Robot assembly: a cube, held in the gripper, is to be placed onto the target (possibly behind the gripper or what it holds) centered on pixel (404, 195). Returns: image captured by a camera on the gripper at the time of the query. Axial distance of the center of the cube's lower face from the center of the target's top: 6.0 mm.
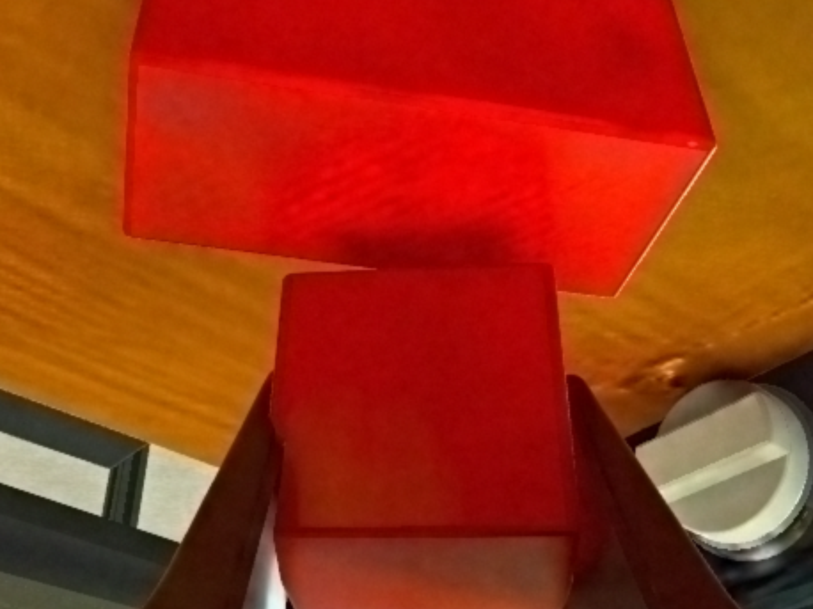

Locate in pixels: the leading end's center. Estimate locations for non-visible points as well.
(423, 333)

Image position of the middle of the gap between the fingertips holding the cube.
(412, 385)

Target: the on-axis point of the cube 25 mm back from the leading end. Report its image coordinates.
(425, 542)

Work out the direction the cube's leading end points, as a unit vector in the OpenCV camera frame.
[0.03, -0.79, 0.61]

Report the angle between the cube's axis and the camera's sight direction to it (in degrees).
60 deg

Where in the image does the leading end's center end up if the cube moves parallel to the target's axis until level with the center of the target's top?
(421, 292)

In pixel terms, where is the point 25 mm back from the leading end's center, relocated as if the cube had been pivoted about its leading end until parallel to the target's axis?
(431, 537)

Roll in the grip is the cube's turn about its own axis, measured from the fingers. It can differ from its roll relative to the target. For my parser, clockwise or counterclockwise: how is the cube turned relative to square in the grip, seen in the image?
counterclockwise

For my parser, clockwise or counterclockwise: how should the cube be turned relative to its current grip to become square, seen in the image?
clockwise

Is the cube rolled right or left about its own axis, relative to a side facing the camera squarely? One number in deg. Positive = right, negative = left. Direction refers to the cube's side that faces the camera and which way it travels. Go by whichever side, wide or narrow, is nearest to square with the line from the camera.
-3

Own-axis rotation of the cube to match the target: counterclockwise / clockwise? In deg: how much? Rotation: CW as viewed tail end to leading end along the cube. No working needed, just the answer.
clockwise, 17 deg

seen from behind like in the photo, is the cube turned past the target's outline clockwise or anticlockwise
anticlockwise

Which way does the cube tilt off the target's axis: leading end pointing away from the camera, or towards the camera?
towards

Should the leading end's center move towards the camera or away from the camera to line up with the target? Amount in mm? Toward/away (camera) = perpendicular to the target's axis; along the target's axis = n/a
towards, 18.2 mm
